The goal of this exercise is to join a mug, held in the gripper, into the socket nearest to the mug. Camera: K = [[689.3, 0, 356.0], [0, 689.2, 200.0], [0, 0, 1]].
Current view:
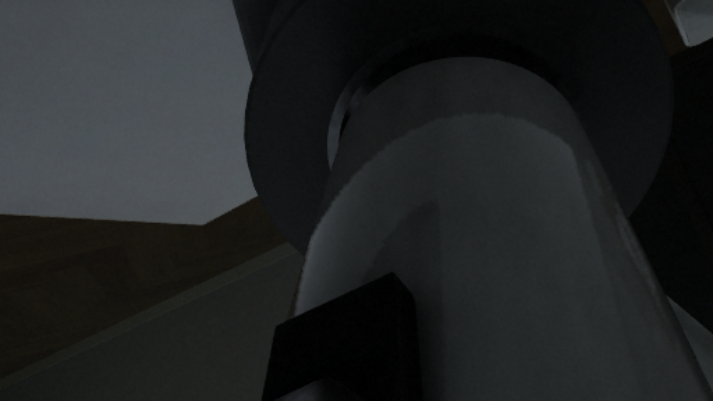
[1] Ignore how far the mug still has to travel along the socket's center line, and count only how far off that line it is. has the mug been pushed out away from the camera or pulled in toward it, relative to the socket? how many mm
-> pulled in toward the camera, 4.0 mm
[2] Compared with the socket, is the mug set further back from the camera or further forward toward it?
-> Further forward
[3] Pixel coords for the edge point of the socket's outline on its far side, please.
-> (478, 237)
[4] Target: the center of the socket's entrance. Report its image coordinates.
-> (456, 147)
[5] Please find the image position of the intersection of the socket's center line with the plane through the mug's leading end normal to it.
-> (464, 179)
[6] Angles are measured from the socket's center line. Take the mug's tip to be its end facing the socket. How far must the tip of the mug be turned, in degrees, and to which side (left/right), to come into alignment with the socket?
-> 5 degrees, left
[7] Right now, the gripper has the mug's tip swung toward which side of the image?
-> Right
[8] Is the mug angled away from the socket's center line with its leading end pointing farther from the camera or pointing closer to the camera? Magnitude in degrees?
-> 2° closer
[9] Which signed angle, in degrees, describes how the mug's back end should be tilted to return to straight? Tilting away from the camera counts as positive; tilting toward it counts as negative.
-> -2°
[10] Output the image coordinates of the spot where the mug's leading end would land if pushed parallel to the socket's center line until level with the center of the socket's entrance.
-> (451, 137)
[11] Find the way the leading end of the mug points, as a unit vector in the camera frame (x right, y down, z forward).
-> [0.08, -0.61, 0.79]
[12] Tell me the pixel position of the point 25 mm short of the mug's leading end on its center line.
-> (463, 224)
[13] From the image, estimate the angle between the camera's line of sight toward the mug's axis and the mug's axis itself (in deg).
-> 35
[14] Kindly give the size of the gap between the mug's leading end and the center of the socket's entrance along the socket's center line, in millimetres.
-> 18.3
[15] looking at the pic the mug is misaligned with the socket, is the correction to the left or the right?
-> to the right
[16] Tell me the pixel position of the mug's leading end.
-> (459, 168)
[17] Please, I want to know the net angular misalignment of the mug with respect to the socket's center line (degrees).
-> 6
